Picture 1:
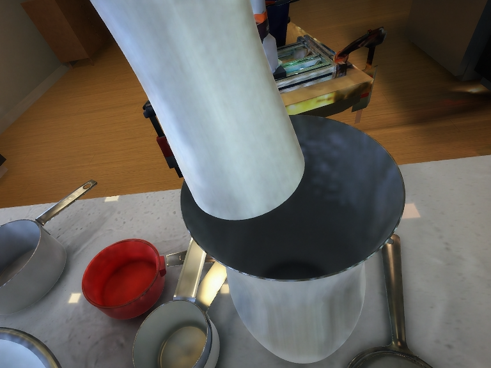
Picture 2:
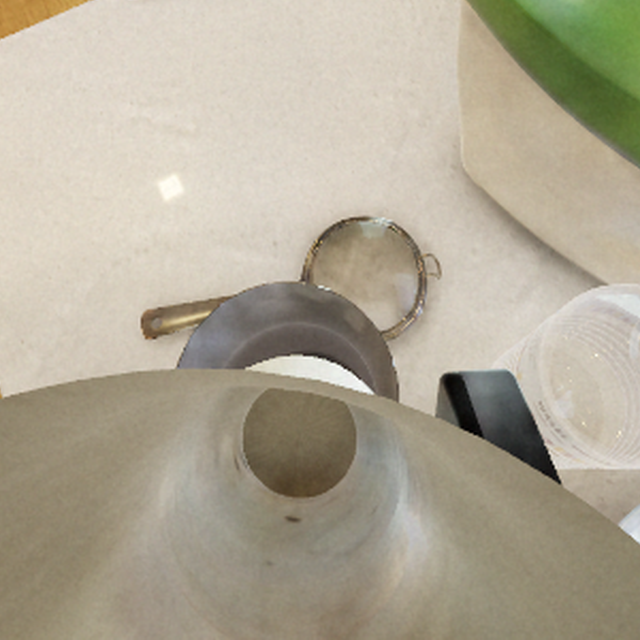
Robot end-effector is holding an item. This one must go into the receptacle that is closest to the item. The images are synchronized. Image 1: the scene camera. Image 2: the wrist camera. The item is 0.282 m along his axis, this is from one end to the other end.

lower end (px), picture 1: (247, 174)
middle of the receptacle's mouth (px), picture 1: (282, 176)
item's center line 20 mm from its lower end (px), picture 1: (229, 131)
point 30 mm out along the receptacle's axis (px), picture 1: (276, 106)
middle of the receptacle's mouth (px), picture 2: (284, 395)
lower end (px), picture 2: (301, 429)
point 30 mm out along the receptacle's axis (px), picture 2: (276, 385)
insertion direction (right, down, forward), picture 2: [0.05, 0.38, 0.92]
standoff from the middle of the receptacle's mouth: 4 mm
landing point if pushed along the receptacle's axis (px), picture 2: (302, 430)
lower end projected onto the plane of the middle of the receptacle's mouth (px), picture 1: (249, 180)
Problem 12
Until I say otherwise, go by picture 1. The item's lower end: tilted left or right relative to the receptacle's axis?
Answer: right
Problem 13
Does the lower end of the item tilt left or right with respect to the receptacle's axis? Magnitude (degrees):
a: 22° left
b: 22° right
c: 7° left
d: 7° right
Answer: d
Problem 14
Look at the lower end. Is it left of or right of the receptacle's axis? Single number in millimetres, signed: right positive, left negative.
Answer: -13
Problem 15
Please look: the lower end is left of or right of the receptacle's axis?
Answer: left
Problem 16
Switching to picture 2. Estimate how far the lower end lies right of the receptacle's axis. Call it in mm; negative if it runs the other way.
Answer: 6
